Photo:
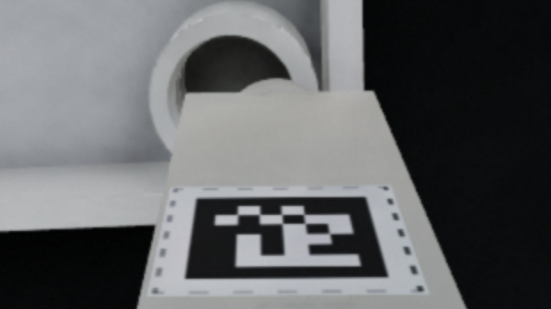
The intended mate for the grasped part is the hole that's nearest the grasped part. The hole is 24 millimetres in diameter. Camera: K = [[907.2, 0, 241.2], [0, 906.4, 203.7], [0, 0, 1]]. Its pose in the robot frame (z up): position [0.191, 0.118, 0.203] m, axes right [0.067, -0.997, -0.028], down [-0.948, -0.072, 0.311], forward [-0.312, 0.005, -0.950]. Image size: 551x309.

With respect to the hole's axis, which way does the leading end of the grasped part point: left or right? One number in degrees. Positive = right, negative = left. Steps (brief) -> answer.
Leading end at (275, 128)
50 mm back along its center line: (284, 244)
If it were straight, that would be at (278, 211)
The difference has a component of 6.3 px right
At about 7.16 px/mm, that's 6.3 / 7.16 = 0.9 mm
Its back end leans asin(0.9 / 50) = 1° that way, so its leading end points left
Answer: -1
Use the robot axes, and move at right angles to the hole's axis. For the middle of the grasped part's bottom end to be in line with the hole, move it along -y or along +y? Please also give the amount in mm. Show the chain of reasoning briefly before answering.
Move right ≈ -8.6 mm, along [0.07, -1.00, 0.00]
Move toward the bottom of the picture ≈ -5.1 mm, along [-1.00, -0.07, 0.00]
y: -8.6 × -1.0 + -5.1 × -0.07 = 9.0 mm
Answer: 9.0 mm +y
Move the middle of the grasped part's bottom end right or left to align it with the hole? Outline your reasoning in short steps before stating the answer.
Leading end at (275, 128), hole at (231, 99)
Gap along the axis ≈ 2.1 mm
Pushed straight in, it lands at (275, 125)
Its miss has a component of 44.6 px right
Scale that way ≈ 5.19 px/mm
Offset = 44.6 / 5.19 = 8.6 mm
Answer: Left
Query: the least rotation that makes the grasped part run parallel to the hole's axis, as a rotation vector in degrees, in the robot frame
[-1, 6, 0]
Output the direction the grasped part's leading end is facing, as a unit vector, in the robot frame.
[0.10, 0.02, -0.99]
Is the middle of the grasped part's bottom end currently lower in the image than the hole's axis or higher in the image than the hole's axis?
Lower
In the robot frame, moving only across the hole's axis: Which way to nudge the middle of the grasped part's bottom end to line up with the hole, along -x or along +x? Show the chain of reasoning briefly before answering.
Move right ≈ -8.6 mm, along [0.07, -1.00, 0.00]
Move toward the bottom of the picture ≈ -5.1 mm, along [-1.00, -0.07, 0.00]
x: -8.6 × 0.07 + -5.1 × -1.0 = 4.5 mm
Answer: +x
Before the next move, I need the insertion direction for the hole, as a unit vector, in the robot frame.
[0.00, 0.00, -1.00]
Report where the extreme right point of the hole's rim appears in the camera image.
(294, 99)
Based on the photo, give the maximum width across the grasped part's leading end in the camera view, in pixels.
105
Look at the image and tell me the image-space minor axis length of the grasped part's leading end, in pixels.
99
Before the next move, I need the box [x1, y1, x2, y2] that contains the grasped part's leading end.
[223, 76, 328, 176]
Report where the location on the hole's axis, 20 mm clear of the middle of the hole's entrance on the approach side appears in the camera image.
(226, 122)
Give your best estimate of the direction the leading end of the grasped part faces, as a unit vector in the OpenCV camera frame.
[0.01, -0.40, 0.91]
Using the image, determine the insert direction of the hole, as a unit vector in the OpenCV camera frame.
[0.03, -0.31, 0.95]
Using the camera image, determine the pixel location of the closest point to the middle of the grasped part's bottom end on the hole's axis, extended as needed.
(230, 101)
